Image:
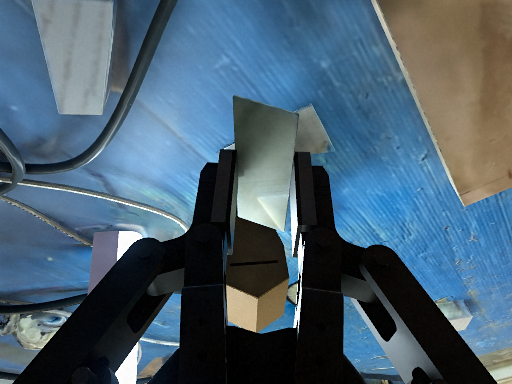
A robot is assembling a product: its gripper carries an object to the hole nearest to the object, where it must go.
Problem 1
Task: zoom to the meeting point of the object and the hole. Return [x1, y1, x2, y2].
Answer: [130, 80, 370, 320]
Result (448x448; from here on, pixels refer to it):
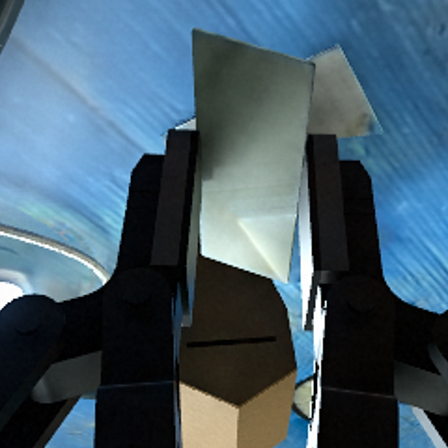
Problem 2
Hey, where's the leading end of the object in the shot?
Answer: [244, 269]
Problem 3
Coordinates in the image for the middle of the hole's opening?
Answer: [231, 342]
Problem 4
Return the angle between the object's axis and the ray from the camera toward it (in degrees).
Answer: 36.8
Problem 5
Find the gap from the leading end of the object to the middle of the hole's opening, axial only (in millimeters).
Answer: 31
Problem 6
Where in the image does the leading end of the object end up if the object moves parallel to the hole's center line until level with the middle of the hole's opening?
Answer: [240, 335]
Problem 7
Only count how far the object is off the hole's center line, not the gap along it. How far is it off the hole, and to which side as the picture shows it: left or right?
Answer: 3 mm to the right
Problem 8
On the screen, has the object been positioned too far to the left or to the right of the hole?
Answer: It has been positioned too far to the right.
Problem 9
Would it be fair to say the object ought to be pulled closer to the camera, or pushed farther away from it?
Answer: pulled
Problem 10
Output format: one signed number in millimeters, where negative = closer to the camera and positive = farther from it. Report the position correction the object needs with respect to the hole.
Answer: -2
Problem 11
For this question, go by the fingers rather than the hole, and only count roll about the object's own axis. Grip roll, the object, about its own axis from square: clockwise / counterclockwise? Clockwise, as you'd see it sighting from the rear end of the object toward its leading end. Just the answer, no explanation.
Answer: clockwise
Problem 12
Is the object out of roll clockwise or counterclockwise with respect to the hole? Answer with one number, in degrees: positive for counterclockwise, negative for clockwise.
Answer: -29.4
